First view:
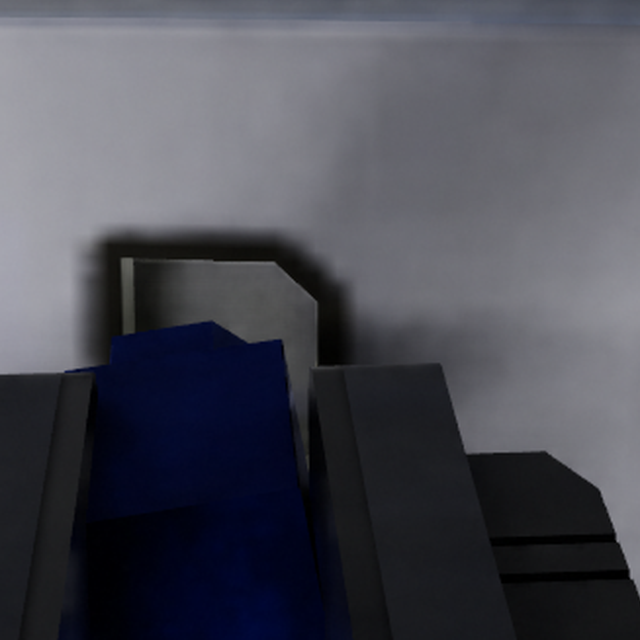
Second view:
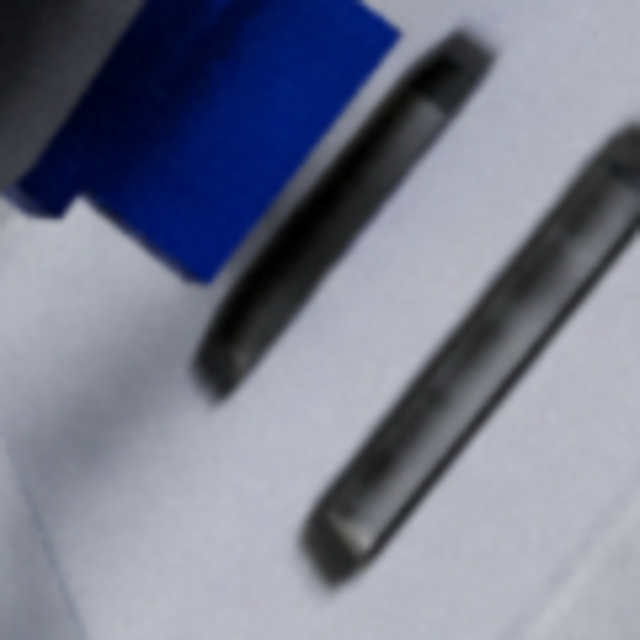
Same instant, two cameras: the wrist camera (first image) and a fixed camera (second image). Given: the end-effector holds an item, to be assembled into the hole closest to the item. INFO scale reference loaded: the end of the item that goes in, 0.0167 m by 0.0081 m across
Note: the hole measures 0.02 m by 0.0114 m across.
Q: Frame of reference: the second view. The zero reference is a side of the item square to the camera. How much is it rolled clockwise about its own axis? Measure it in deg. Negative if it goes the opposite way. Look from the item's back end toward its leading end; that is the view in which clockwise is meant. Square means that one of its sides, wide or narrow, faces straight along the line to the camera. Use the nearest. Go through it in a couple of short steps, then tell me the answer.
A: Across its leading end, its midline runs from (195, 286) to (386, 37)
Square to the camera, that would run from (192, 285) to (391, 37)
So it's rolled about 8° counterclockwise
Answer: -8
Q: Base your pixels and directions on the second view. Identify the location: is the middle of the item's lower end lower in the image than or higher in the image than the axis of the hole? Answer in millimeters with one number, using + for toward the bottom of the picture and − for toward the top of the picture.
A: -0.5
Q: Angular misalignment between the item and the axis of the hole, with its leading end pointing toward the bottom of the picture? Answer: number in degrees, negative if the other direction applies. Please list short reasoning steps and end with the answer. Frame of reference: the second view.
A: Leading end at (291, 161)
10 mm back along its center line: (143, 43)
If it were straight, that would be at (144, 45)
The difference has a component of 1.4 px toward the top of the picture
At about 19.19 px/mm, that's 1.4 / 19.19 = 0.1 mm
Its back end leans asin(0.1 / 10) = 1° that way, so its leading end points toward the bottom of the picture
Answer: 1
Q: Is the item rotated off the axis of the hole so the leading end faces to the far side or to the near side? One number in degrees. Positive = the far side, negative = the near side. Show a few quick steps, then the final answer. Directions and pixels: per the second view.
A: Leading end at (291, 161)
10 mm back along its center line: (143, 43)
If it were straight, that would be at (144, 45)
The difference has a component of 2.4 px to the far side
At about 3.36 px/mm, that's 2.4 / 3.36 = 0.7 mm
Its back end leans asin(0.7 / 10) = 4° that way, so its leading end points to the near side
Answer: -4
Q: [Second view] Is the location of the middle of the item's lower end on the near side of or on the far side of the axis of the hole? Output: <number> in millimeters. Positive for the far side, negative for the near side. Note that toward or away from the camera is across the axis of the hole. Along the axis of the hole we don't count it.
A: -0.7
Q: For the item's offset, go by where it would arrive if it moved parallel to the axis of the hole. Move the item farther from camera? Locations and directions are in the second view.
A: Yes
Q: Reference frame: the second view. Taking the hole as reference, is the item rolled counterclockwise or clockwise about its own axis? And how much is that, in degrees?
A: Counterclockwise, 9°
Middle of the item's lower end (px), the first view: (204, 455)
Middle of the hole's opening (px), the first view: (219, 419)
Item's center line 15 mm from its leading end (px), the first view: (210, 587)
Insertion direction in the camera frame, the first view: [0.02, -0.29, 0.96]
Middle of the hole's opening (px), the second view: (336, 208)
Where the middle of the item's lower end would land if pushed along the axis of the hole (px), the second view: (345, 203)
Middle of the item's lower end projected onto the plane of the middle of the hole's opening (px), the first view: (207, 427)
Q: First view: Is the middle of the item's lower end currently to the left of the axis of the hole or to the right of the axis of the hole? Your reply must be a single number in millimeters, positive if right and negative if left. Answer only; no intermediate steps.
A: -0.7
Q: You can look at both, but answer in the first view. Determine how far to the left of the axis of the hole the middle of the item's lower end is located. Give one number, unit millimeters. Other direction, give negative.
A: 0.7
